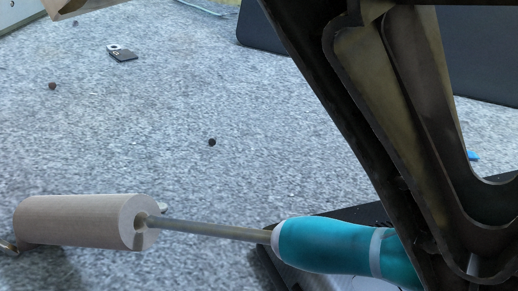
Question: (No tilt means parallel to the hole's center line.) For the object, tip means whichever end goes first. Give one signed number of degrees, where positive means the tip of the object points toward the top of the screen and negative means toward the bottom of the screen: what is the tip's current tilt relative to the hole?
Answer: 3

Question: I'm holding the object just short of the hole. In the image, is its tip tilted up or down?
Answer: Up

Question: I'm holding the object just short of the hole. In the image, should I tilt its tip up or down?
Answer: Down
